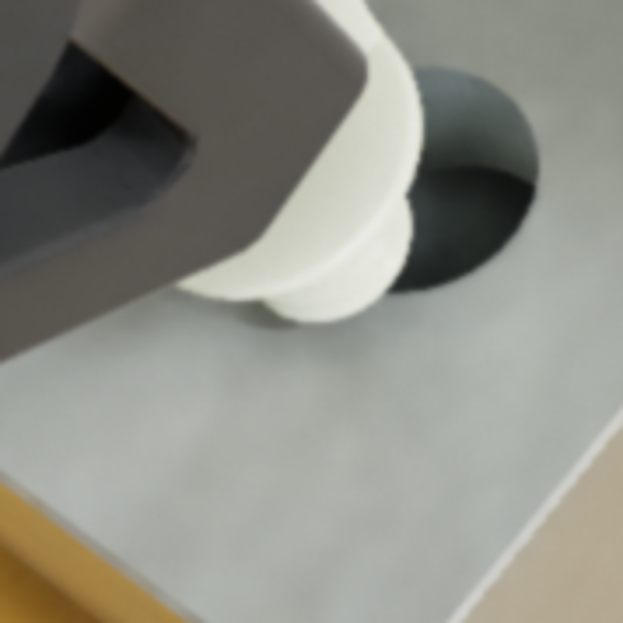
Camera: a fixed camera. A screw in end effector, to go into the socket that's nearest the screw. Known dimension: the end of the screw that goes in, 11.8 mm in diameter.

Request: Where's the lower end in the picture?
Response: (331, 247)

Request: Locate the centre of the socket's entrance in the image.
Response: (410, 178)

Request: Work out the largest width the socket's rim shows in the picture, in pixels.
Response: 259 px

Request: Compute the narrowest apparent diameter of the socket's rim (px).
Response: 217 px

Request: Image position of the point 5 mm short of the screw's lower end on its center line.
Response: (309, 215)

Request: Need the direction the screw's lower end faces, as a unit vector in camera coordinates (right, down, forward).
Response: [0.41, 0.35, 0.84]

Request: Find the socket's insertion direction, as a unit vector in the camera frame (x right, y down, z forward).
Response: [0.35, 0.40, 0.85]

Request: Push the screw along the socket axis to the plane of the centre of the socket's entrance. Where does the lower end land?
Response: (344, 271)

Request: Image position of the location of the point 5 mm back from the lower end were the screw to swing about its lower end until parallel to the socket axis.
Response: (313, 212)

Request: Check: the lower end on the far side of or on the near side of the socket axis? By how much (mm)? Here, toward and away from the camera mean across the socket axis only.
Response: near side, 4.3 mm

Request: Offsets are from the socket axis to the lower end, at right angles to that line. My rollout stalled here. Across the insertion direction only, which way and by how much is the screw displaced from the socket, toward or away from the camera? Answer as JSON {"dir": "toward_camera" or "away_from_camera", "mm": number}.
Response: {"dir": "toward_camera", "mm": 4.3}

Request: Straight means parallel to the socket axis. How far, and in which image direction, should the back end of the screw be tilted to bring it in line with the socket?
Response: 4° to the right

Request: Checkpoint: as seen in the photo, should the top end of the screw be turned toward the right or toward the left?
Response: right

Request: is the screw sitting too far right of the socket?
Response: no

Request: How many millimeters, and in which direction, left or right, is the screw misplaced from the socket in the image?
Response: 6.6 mm, left
